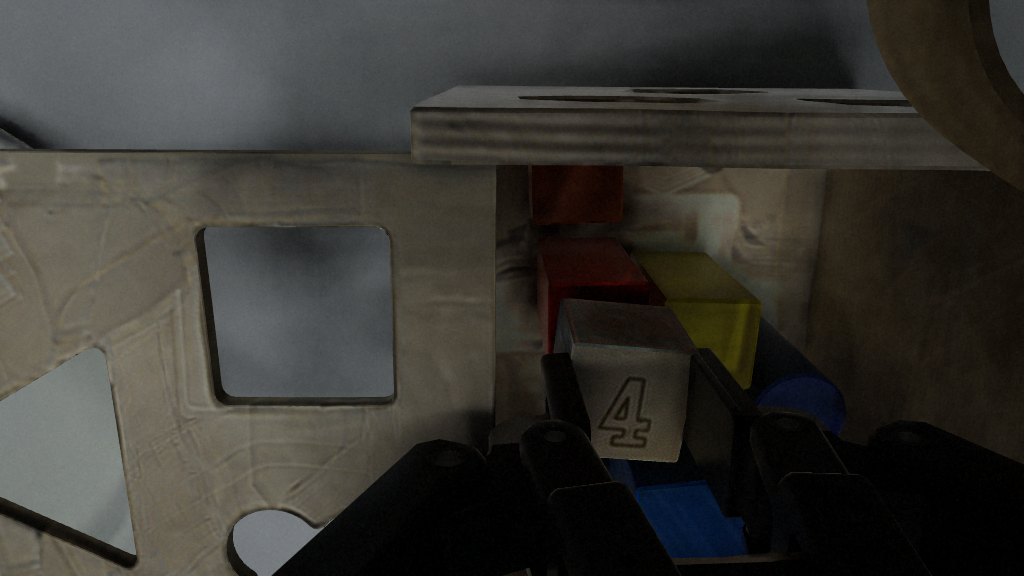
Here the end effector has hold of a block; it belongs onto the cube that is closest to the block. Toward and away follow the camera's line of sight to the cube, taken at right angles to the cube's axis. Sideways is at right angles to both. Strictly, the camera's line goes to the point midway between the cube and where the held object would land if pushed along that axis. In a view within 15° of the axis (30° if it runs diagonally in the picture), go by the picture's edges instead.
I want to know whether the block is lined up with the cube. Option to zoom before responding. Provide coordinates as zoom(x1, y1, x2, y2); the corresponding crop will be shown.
zoom(530, 220, 740, 430)
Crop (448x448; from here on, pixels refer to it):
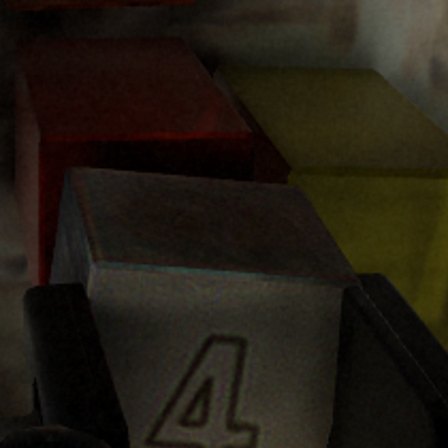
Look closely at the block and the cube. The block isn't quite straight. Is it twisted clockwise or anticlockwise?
clockwise
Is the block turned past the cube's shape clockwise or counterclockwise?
clockwise
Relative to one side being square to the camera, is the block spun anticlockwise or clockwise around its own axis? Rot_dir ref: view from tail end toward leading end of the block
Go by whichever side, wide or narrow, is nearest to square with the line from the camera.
clockwise
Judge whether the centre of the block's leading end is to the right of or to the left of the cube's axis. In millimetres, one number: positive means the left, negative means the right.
-0.3
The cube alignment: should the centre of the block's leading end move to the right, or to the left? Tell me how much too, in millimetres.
0.3 mm left
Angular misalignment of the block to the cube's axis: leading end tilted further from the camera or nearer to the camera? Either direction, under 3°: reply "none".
nearer
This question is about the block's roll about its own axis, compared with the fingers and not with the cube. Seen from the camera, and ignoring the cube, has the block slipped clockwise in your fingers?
Yes
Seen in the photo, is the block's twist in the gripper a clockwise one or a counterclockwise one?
It's a clockwise twist.
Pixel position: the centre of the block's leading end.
(166, 282)
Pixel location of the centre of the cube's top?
(145, 236)
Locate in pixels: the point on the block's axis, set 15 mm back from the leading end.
(188, 339)
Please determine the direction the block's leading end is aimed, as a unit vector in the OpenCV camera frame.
[-0.04, -0.36, 0.93]
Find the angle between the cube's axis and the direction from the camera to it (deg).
22
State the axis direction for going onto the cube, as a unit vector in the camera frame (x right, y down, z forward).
[-0.02, -0.29, 0.96]
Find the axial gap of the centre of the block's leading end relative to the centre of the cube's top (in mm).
16.7
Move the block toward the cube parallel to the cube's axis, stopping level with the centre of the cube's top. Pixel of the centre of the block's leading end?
(147, 235)
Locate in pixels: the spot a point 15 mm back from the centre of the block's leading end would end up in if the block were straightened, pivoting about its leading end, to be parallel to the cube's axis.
(185, 332)
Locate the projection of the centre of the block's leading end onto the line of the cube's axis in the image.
(164, 283)
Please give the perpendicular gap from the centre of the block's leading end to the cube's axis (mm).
0.3
